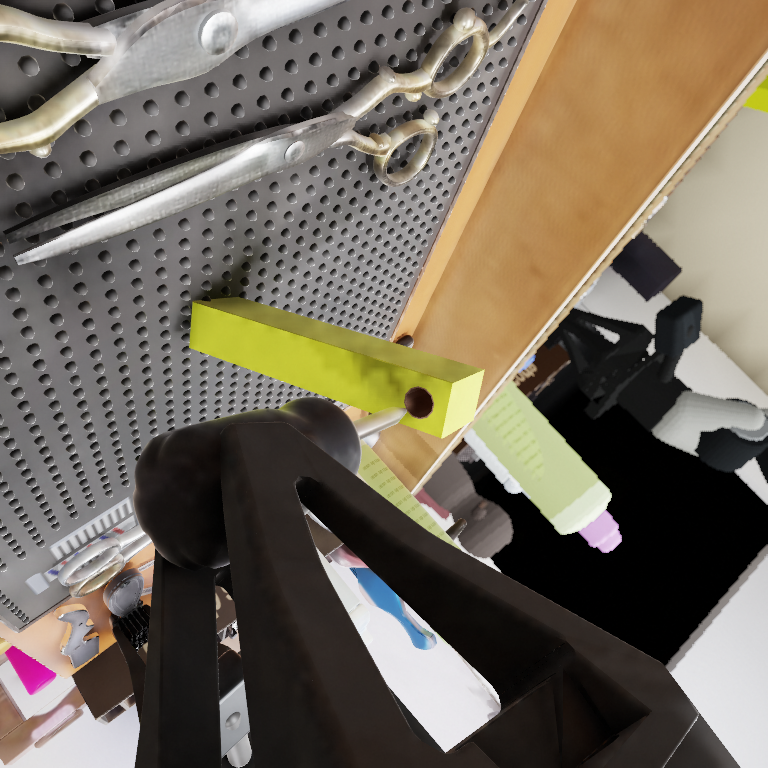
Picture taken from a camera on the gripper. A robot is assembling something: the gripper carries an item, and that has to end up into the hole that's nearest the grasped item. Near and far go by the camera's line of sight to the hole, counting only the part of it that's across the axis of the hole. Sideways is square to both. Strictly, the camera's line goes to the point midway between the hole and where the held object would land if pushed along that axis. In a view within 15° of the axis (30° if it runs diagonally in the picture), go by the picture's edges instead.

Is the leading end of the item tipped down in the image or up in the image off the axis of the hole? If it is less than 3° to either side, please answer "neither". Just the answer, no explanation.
neither

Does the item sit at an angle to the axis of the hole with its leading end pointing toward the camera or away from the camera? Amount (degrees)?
1° away

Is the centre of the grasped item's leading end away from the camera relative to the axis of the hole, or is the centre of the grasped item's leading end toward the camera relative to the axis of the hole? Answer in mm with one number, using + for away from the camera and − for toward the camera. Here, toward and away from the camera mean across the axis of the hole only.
+4.1

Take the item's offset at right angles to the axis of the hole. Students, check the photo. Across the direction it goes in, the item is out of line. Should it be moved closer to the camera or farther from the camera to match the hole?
Closer

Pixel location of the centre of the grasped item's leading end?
[405, 410]

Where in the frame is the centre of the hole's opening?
[418, 402]

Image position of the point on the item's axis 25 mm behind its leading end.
[357, 430]

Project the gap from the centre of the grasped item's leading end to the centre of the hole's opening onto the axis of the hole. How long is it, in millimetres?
1.7 mm

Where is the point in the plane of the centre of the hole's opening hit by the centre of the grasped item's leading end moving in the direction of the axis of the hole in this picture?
[407, 409]
